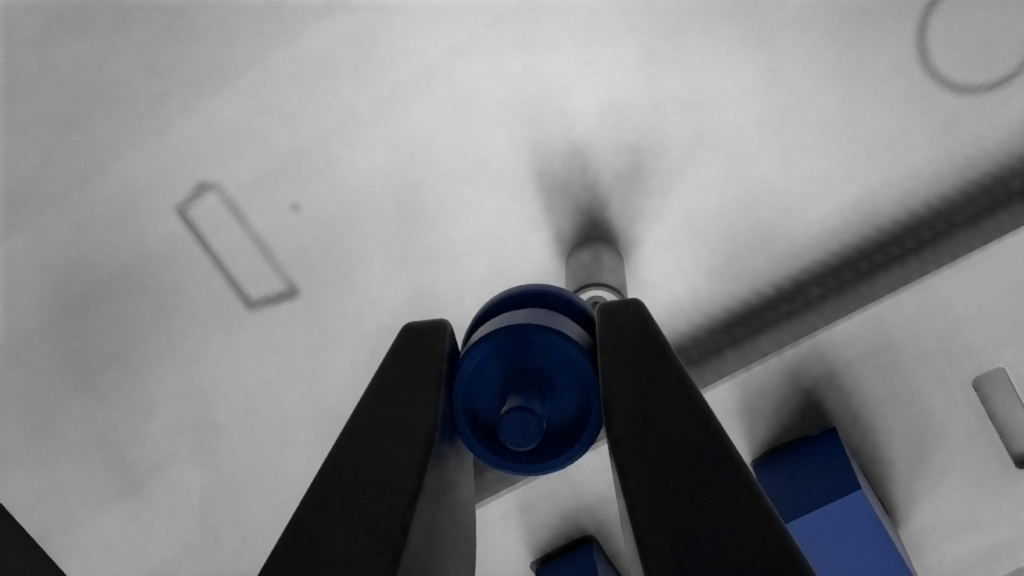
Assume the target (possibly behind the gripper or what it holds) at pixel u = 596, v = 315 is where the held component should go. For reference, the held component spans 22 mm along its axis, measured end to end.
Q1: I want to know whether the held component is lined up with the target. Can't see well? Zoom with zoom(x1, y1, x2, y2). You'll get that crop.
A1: zoom(270, 46, 800, 576)
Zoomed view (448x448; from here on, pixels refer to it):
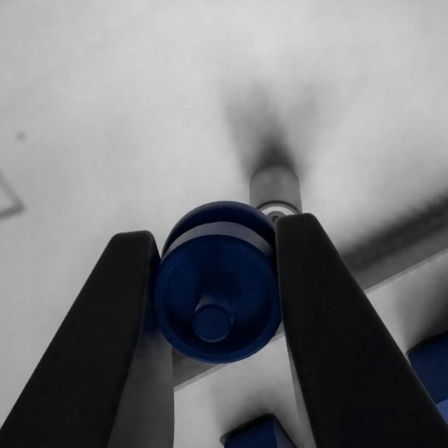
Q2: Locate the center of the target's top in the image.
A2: (276, 227)
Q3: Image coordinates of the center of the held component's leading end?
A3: (226, 262)
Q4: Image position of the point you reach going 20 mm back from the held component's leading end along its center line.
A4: (213, 316)
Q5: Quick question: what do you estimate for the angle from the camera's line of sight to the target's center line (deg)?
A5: 24°
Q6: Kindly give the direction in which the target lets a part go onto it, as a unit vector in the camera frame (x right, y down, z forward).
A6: [0.05, -0.38, 0.92]
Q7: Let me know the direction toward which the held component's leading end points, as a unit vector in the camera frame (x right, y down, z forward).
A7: [0.08, -0.19, 0.98]
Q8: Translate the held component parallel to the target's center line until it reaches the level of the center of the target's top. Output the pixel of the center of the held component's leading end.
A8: (233, 164)
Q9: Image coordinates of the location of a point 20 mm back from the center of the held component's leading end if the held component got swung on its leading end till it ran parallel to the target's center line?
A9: (219, 355)
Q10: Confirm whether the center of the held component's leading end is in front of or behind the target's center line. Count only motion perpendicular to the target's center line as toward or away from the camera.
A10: In front
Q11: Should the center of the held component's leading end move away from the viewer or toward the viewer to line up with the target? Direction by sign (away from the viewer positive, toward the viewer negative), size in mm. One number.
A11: +10.1
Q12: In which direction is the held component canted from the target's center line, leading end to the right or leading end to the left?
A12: Right
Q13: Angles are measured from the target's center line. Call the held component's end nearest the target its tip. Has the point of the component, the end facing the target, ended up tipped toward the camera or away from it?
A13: Away from it
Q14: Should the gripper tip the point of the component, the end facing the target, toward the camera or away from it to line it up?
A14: Toward the camera
